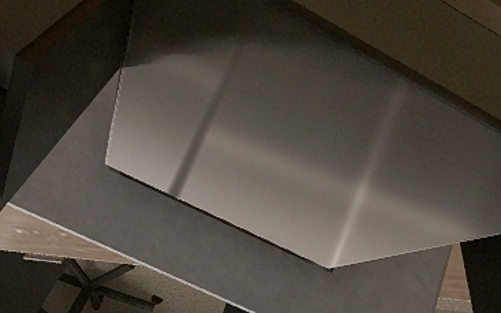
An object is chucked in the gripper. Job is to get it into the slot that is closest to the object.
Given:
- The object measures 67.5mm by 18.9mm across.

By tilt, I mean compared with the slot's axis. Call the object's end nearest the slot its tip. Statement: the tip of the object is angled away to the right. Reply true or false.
false

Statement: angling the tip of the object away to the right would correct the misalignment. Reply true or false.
true

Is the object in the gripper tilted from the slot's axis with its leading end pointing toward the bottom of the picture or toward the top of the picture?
down

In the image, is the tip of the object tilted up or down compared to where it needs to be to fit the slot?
down

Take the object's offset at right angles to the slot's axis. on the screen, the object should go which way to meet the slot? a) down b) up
b

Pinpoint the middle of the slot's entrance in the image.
(239, 187)

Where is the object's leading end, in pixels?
(233, 188)

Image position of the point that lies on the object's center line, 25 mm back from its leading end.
(263, 164)

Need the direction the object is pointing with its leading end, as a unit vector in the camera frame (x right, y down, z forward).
[-0.37, 0.37, 0.85]

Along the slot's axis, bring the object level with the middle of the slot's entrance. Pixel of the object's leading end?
(231, 190)

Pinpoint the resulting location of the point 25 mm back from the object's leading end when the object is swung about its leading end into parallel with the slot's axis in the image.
(251, 177)
